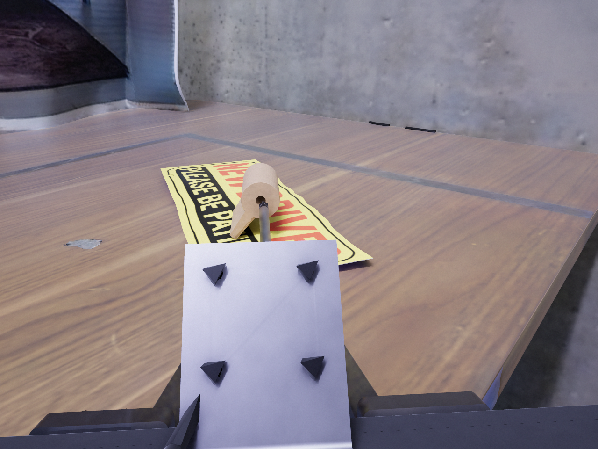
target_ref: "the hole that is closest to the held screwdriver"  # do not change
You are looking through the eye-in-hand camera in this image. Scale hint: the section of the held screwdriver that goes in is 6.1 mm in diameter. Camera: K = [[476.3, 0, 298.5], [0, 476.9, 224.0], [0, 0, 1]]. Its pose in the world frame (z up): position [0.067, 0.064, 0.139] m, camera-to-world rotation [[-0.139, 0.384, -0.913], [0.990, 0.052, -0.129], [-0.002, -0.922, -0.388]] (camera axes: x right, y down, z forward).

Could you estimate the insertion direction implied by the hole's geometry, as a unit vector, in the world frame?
[-0.98, -0.21, 0.00]
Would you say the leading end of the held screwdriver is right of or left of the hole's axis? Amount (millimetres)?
1.8 mm right
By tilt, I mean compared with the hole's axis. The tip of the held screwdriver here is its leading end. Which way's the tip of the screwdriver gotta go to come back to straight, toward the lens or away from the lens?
Away
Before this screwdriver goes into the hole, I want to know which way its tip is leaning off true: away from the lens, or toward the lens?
Toward the lens
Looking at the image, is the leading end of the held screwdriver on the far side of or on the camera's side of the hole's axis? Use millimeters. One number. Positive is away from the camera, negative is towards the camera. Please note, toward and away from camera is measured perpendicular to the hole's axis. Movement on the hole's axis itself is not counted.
-0.1
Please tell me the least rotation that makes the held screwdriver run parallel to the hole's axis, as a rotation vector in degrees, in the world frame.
[1, -3, 0]
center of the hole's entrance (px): (260, 200)
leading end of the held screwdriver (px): (263, 201)
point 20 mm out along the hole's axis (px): (260, 211)
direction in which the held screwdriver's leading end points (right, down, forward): [-0.08, -0.43, 0.90]
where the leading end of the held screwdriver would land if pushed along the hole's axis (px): (263, 200)
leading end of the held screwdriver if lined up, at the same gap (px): (260, 202)
